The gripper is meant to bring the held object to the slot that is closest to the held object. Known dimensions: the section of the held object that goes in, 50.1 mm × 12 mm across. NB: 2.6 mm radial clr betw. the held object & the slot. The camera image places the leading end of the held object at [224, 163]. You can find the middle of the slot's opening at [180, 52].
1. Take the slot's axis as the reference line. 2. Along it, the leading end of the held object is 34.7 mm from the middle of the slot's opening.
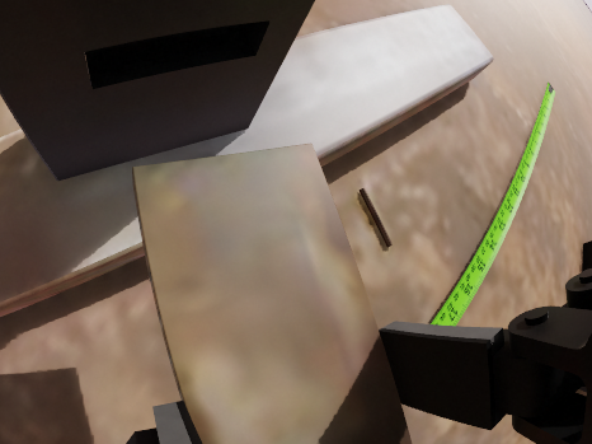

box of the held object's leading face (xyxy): [131, 142, 312, 185]
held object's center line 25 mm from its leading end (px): [251, 253]
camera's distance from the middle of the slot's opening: 10.4 cm
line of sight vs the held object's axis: 67°
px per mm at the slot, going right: 3.4
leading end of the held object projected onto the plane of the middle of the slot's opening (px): [184, 64]
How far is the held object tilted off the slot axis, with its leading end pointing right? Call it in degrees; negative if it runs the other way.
6
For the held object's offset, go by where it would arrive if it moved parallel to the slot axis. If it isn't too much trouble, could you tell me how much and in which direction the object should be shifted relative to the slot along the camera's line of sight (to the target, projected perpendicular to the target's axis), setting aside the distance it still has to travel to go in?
6.6 mm toward the camera
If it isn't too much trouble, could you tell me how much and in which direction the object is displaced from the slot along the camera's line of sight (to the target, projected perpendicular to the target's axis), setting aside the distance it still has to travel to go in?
6.6 mm away from the camera
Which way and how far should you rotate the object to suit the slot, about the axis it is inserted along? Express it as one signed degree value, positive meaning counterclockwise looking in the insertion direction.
+3°
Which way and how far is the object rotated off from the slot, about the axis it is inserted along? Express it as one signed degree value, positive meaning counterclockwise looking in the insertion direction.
-3°
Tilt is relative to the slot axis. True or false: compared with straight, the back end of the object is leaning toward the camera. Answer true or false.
true
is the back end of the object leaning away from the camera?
no
